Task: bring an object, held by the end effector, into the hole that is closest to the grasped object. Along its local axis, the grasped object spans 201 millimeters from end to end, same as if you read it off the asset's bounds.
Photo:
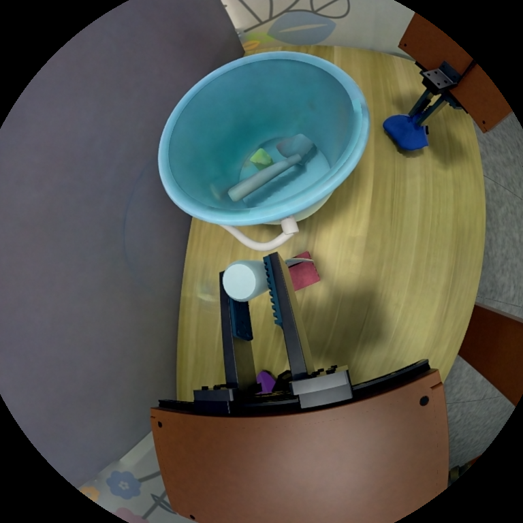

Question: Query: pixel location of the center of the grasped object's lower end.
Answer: (290, 265)
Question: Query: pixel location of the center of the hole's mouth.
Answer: (289, 265)
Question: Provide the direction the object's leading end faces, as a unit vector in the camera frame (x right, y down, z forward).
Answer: [0.28, 0.00, 0.96]
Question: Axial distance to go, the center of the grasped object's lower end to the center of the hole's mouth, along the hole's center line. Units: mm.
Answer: Can't tell exactly from nearly end-on: about 0 to 21 mm. A side view would help.
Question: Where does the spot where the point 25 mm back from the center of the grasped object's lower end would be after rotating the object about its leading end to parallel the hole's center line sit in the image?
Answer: (287, 266)
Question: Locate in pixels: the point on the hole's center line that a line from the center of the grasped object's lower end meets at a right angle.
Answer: (289, 265)
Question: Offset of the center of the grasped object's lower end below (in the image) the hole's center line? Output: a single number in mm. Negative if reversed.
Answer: -0.7
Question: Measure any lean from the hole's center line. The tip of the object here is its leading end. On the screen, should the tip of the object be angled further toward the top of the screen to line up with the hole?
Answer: Yes
